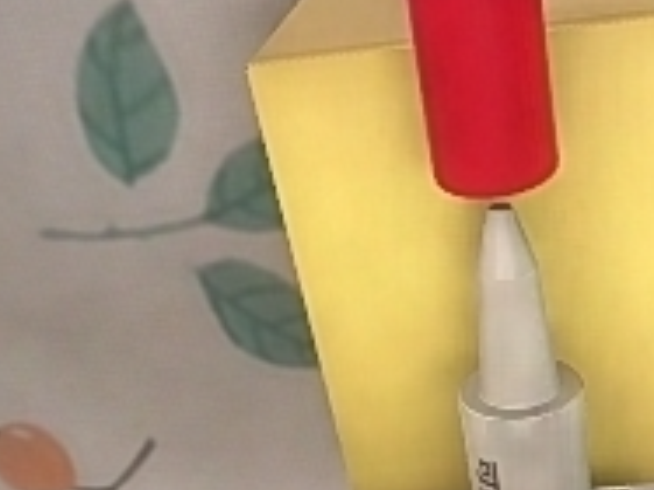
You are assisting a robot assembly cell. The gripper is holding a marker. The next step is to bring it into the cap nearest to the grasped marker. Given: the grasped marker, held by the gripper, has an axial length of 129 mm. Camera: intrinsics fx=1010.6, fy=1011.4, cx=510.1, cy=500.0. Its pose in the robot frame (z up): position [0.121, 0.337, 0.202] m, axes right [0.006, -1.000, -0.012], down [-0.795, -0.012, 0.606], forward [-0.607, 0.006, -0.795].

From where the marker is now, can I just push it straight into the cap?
Yes. It's lined up and straight, so slide it straight in.

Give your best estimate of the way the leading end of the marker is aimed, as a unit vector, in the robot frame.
[0.99, 0.11, -0.01]

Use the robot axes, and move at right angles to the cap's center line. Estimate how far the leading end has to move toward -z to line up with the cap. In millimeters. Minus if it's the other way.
1.7

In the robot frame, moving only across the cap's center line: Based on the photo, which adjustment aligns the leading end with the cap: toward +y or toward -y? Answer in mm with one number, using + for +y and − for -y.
0.0
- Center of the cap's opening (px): [497, 177]
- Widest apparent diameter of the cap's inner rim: 106 px
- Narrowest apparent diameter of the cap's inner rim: 38 px
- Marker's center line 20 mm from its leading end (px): [515, 348]
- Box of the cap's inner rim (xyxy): [445, 158, 550, 198]
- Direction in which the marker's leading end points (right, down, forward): [-0.10, -0.79, -0.60]
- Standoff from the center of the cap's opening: 3.0 mm
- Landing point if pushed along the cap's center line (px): [496, 182]
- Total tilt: 1°
